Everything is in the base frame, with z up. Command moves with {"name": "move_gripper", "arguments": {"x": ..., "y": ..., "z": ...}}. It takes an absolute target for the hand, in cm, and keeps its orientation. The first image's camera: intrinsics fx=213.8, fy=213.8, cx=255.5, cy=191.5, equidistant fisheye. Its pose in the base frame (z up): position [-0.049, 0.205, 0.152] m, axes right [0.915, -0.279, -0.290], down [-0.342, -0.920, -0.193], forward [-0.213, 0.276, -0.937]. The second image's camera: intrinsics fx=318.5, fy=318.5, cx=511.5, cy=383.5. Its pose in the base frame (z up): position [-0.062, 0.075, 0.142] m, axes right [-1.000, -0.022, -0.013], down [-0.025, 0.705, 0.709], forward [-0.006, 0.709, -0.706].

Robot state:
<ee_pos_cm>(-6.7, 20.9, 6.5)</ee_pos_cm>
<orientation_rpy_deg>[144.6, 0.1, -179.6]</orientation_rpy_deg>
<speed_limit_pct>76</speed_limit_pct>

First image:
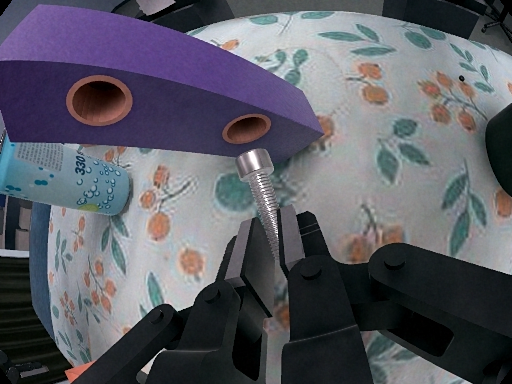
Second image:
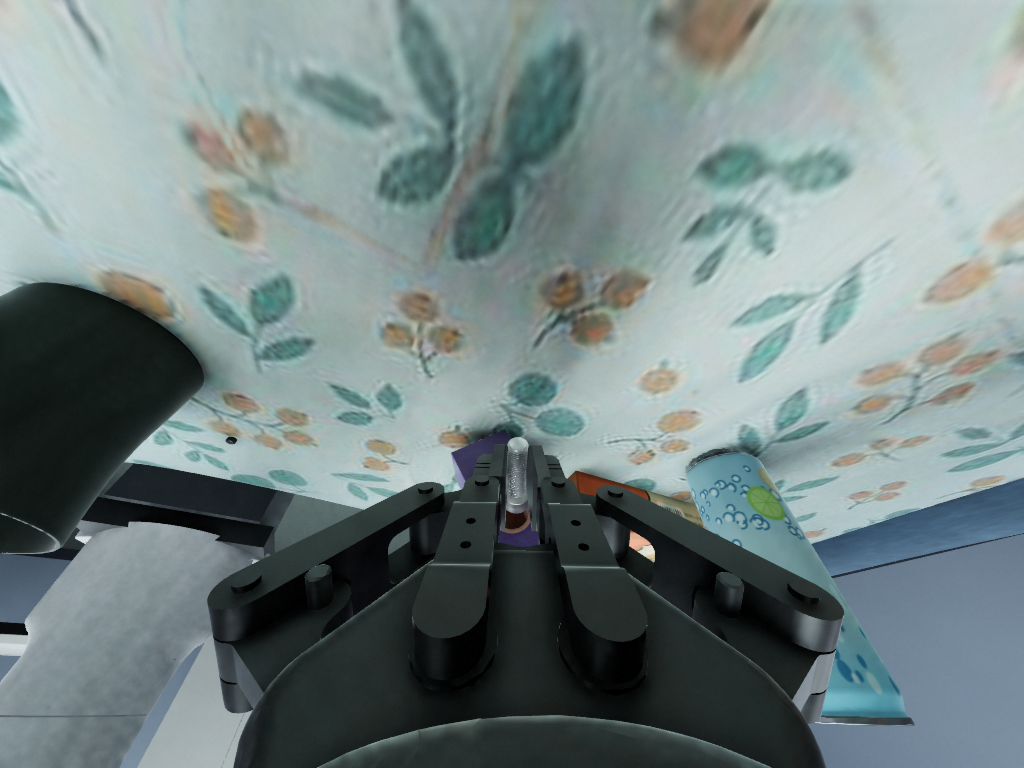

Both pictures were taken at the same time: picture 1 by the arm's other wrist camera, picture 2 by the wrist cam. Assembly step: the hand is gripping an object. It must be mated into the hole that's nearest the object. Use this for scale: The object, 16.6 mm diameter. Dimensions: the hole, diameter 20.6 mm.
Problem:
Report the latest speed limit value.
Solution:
76%
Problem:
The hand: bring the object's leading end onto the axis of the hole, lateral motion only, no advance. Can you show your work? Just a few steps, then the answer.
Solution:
Now at (-6.7, 20.9, 6.5)
Move by (0.2, 0.0, 0.0)
x: -6.7 + 0.2 = -6.5
y: 20.9 + 0.0 = 20.9
z: 6.5 + 0.0 = 6.5
So: {"name": "move_gripper", "arguments": {"x": -6.5, "y": 20.9, "z": 6.5}}
